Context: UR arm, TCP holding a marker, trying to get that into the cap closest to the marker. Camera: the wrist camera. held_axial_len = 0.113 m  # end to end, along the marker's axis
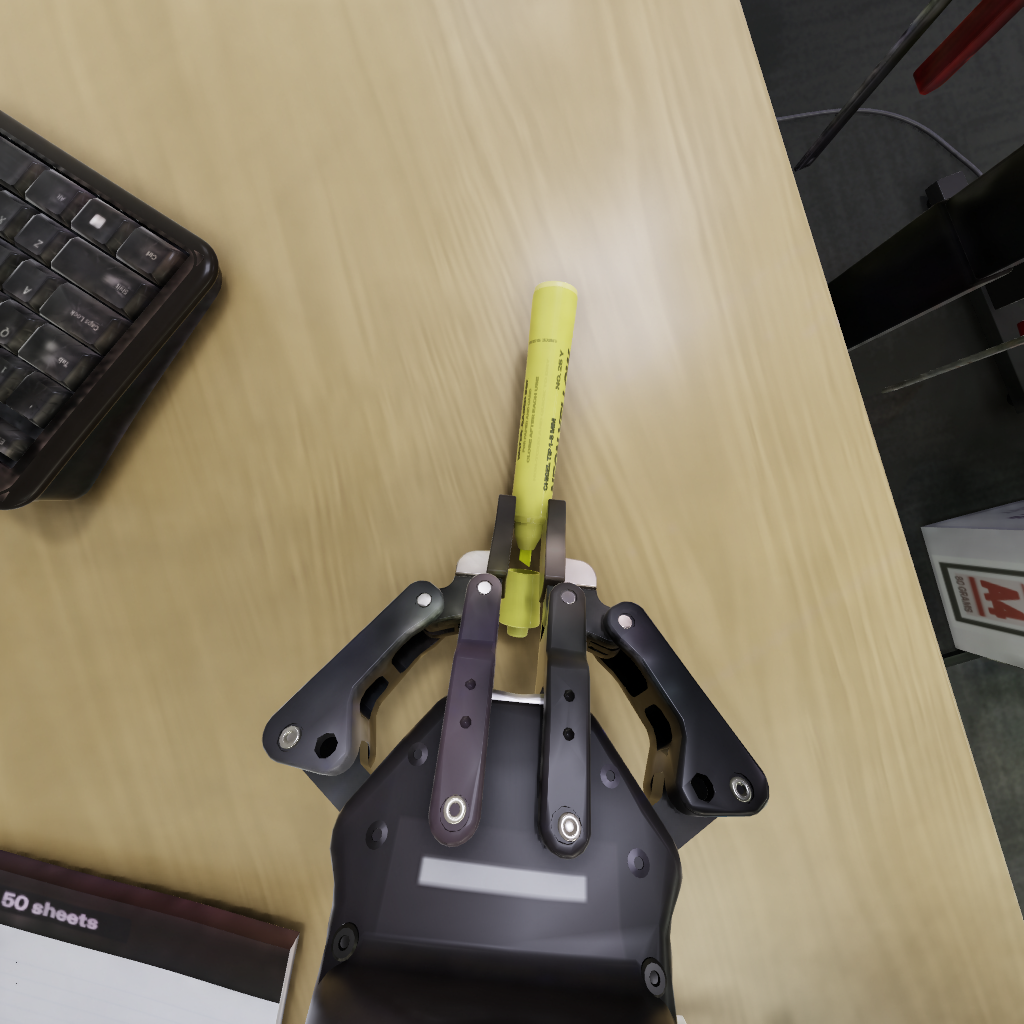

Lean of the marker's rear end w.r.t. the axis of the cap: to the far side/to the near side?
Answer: Near side
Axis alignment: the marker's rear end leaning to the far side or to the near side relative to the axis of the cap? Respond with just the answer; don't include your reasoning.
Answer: Near side
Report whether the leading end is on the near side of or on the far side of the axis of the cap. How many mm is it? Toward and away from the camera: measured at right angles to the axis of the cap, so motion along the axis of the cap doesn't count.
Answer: Hard to tell from this view: probably between 14.0 mm to the near side and 0.0 mm. A closer look or another angle would help.
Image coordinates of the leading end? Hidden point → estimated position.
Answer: (526, 565)
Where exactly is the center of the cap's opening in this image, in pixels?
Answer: (524, 571)
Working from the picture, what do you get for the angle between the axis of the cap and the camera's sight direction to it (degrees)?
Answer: 82°
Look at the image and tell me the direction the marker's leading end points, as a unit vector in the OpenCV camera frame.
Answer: [-0.11, 0.99, 0.12]
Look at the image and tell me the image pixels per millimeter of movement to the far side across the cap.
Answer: 0.3
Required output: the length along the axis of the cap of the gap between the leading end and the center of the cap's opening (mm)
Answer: 3.0 mm
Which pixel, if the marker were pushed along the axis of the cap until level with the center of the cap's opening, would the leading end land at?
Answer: (525, 572)
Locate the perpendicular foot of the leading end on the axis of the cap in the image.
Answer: (525, 564)
